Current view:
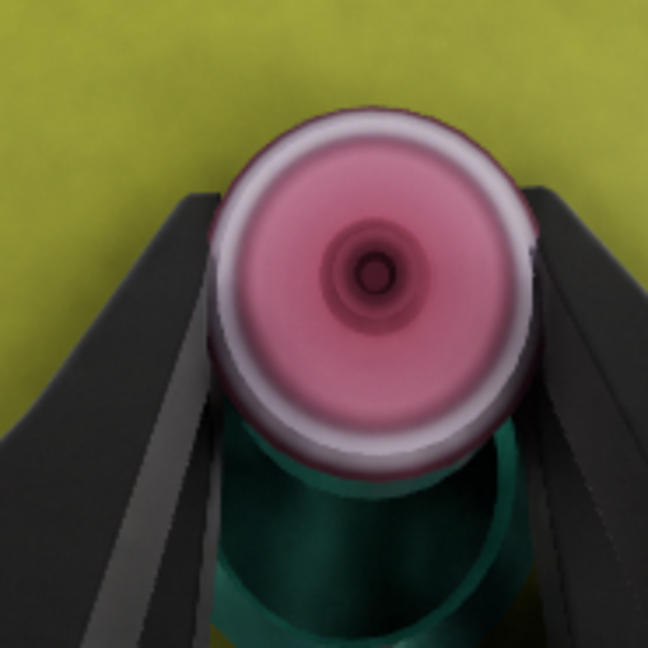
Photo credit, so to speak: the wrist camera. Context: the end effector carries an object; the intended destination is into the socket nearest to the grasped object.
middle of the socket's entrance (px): (355, 452)
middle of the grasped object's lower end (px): (369, 324)
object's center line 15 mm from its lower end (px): (373, 289)
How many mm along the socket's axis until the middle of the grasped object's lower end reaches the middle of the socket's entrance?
Can't tell exactly when looking along the axis: probably 0 to 4 mm. A look from the side would help.
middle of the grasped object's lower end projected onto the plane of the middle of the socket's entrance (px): (368, 329)
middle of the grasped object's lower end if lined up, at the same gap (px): (356, 450)
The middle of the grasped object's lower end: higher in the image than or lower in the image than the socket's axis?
higher
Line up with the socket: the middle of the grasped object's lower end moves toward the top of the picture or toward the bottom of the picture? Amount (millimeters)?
down, 9 mm
